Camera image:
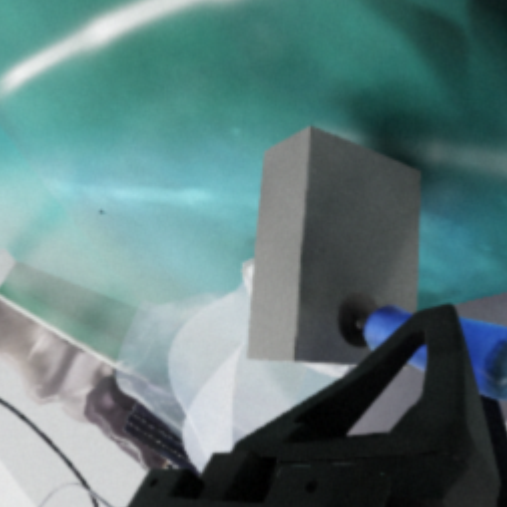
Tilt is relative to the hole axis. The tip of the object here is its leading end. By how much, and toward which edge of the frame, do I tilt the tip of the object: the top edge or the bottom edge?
10° toward the bottom edge
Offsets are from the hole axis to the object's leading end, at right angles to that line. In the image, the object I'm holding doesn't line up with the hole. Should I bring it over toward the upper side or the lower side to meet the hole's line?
upper
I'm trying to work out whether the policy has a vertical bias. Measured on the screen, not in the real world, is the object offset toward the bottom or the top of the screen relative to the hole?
Bottom
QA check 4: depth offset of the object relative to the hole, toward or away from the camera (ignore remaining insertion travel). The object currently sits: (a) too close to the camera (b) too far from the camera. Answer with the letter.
a
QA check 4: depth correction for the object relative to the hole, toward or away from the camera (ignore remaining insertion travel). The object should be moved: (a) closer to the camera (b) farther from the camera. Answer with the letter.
b
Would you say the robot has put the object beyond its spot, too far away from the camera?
No
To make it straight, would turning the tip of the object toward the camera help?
Yes
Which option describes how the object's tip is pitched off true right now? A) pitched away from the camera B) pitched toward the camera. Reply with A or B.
A
